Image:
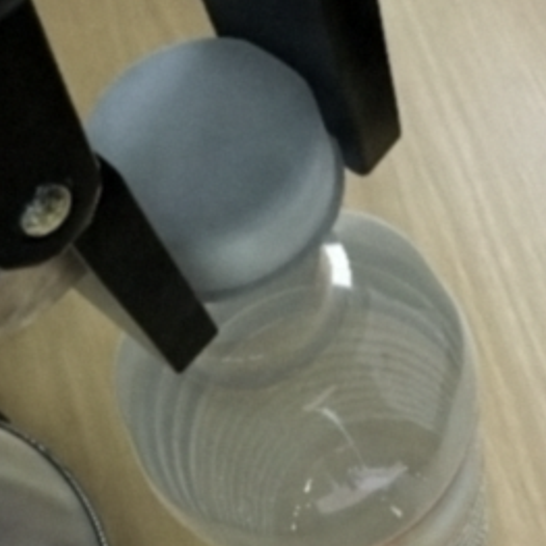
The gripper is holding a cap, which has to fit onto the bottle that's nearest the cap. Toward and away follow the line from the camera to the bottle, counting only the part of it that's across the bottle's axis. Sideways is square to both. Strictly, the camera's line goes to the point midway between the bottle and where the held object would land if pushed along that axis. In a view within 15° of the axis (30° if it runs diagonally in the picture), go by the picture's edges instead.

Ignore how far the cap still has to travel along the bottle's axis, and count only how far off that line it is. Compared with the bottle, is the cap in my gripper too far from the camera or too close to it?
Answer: It's too close to the camera.
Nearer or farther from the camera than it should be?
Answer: nearer
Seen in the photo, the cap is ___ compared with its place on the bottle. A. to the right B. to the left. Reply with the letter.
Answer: A
